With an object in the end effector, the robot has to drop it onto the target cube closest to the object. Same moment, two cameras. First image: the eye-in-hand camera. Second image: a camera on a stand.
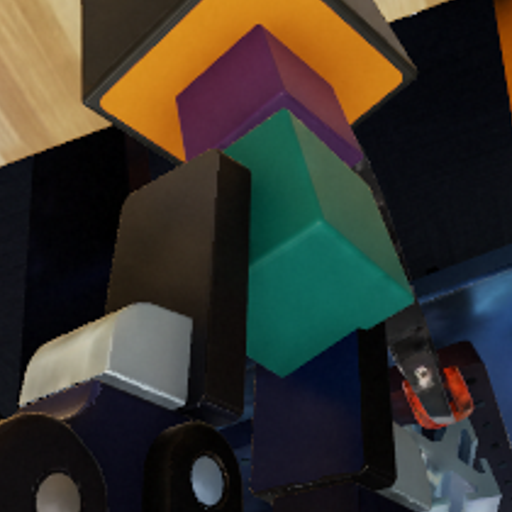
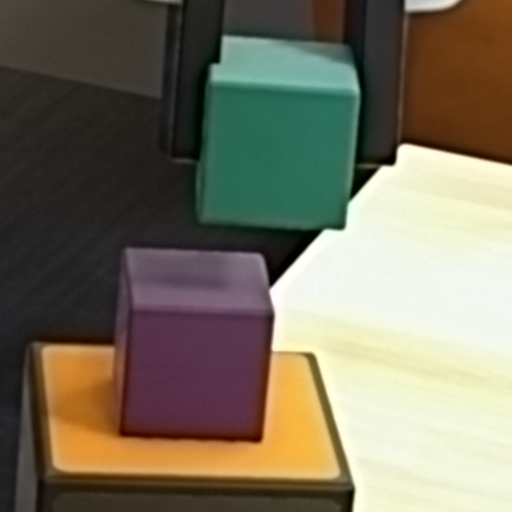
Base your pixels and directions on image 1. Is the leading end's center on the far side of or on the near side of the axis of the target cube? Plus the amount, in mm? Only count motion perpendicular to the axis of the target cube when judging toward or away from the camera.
11 mm to the near side
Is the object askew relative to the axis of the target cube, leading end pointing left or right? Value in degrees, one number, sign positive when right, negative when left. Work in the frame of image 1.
0.9
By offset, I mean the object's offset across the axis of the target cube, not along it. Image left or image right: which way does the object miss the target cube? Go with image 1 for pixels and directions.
Image left
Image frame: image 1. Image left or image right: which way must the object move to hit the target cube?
Image right
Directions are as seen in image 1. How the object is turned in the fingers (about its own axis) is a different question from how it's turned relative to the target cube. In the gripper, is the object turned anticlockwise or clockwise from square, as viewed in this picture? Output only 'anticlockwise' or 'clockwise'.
clockwise
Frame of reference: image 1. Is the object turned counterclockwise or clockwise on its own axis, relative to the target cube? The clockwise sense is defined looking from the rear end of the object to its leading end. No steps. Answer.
clockwise
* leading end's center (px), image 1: (269, 187)
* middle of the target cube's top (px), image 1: (277, 166)
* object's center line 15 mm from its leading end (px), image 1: (286, 255)
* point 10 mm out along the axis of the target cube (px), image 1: (288, 201)
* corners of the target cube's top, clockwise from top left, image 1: (184, 173), (283, 90), (367, 158), (272, 232)
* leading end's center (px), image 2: (269, 201)
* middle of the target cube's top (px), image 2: (198, 278)
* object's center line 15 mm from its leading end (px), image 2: (277, 119)
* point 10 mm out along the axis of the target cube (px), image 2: (202, 225)
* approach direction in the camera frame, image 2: [-0.09, 0.94, 0.34]
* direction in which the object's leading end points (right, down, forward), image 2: [-0.08, 0.94, 0.32]
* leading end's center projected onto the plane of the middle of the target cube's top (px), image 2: (261, 288)
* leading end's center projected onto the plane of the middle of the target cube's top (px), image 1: (252, 127)
